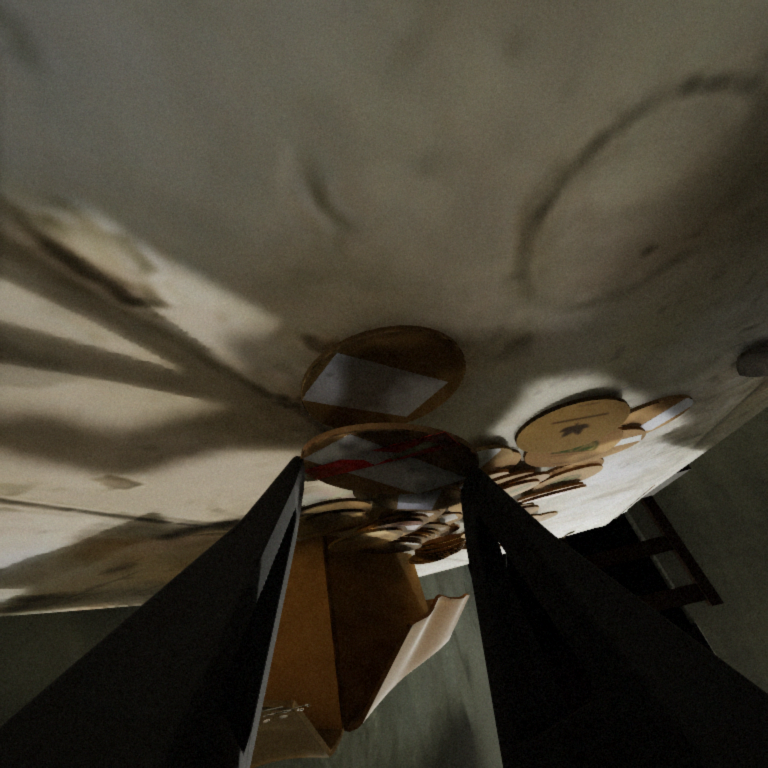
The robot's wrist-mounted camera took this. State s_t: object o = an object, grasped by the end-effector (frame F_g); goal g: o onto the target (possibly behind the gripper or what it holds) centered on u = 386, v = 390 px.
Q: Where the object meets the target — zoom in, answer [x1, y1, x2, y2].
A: [250, 280, 530, 560]
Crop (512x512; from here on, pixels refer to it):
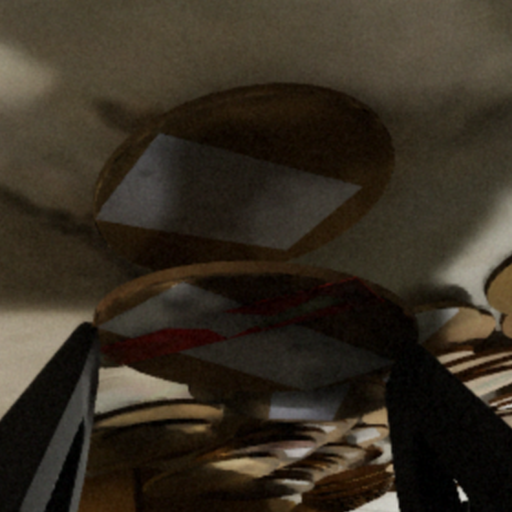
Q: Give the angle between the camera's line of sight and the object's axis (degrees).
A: 69 degrees
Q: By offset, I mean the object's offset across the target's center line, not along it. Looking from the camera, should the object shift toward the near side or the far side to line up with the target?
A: Near side
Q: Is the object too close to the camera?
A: No.
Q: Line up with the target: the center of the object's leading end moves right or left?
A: right
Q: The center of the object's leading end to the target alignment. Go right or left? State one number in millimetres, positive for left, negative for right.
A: -5
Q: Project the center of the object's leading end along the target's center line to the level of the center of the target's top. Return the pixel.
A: [230, 232]
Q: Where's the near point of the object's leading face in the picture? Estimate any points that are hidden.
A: [233, 261]
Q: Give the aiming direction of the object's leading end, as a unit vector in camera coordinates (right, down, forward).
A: [0.03, -0.82, 0.56]
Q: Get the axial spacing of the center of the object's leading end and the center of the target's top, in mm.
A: 21 mm
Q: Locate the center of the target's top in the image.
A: [248, 202]
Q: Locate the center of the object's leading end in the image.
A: [254, 335]
